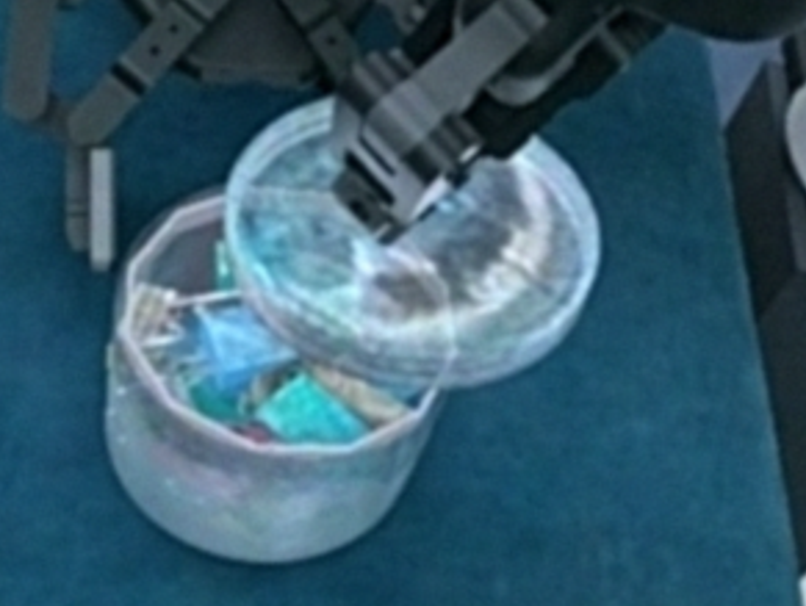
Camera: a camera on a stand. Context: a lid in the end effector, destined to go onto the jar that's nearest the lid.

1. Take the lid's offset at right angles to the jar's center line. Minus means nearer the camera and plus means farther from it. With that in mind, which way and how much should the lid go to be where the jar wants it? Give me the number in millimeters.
-14.3 mm
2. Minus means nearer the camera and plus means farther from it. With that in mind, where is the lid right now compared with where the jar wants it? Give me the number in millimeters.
+14.3 mm
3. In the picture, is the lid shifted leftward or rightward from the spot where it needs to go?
It's shifted rightward.
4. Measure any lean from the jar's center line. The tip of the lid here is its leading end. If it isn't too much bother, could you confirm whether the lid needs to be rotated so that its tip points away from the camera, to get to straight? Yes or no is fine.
Yes
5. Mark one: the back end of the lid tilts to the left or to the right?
left
